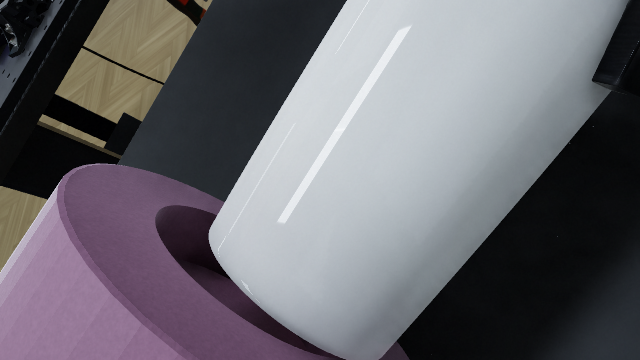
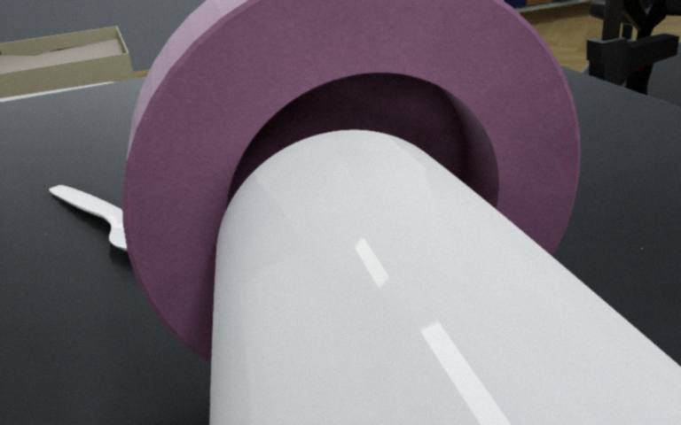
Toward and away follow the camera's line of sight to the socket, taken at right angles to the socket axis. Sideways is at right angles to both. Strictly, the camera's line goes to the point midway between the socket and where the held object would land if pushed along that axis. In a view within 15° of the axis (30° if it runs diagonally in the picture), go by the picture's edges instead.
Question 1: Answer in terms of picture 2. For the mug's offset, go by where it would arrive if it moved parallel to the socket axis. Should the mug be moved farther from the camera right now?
No

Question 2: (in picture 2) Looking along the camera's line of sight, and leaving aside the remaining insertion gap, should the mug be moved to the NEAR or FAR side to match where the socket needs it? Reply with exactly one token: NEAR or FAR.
NEAR

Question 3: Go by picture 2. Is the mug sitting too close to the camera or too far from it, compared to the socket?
Too far

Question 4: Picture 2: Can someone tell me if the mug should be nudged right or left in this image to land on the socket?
It should be nudged right.
